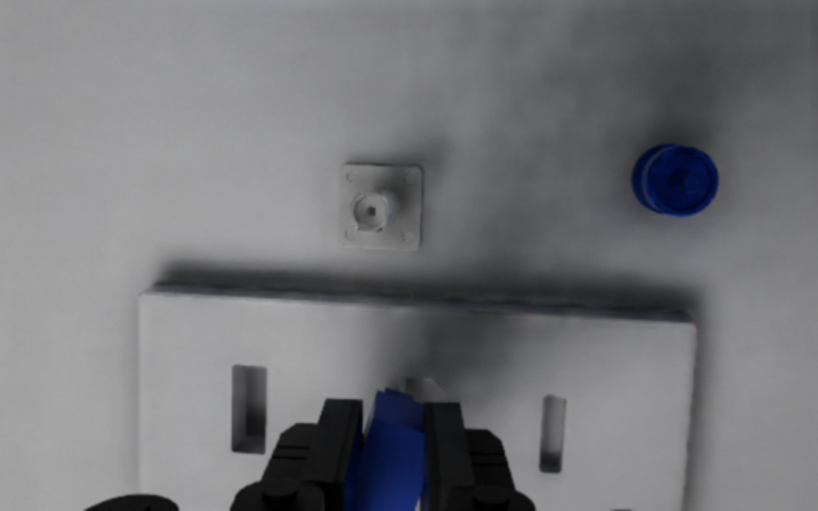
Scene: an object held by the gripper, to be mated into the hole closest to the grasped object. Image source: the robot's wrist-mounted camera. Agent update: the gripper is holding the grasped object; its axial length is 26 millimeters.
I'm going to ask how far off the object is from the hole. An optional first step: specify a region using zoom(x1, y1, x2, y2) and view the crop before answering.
zoom(280, 320, 470, 510)
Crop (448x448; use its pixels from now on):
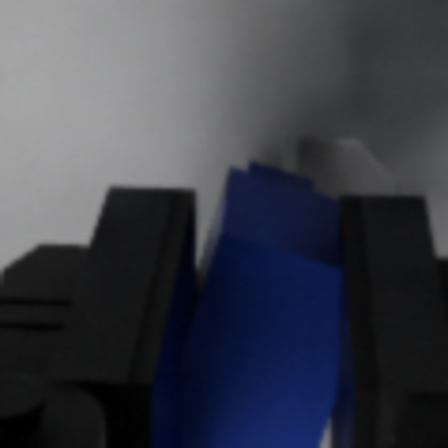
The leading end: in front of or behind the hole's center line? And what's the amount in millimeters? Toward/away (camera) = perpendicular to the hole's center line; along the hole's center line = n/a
behind, 3.0 mm
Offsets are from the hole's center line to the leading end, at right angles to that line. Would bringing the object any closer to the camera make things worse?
No
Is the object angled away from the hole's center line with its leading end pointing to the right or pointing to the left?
left
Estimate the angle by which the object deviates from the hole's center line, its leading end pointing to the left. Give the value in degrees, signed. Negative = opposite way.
6
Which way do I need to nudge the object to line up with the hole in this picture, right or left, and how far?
Right, 5.4 mm
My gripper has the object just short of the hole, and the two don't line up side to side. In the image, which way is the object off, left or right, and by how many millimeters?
Left, 5.4 mm
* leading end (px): (265, 259)
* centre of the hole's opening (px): (336, 240)
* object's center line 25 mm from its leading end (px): (257, 375)
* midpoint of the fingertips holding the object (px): (261, 344)
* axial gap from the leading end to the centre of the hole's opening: 2.2 mm
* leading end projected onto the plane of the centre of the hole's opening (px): (268, 250)
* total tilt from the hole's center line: 6 deg
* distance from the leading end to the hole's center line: 6.2 mm
